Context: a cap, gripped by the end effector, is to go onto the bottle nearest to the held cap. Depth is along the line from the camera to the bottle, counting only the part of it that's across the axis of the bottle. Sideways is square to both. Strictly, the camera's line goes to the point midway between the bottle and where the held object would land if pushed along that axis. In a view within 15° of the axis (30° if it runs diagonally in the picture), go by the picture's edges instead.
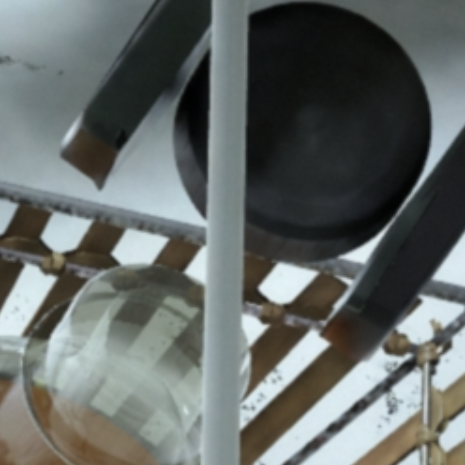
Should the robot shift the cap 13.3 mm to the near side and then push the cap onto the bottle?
No. Tilt the cap's top 22° to the far side, pivoting on its leading end. Then make that move, and slide it straight on.
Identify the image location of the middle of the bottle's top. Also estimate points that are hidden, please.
[162, 342]
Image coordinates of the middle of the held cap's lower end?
[295, 143]
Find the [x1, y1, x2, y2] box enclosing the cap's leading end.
[172, 24, 417, 263]
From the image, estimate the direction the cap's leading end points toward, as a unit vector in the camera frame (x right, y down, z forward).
[-0.11, 0.20, 0.97]
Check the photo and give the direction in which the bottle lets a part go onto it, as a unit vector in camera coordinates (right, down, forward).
[-0.29, 0.49, 0.82]
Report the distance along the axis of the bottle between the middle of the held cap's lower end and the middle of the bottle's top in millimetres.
30.8 mm
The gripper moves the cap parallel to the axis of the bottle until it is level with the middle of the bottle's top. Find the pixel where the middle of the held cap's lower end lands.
[210, 274]
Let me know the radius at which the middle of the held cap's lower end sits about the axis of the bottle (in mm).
13.3 mm
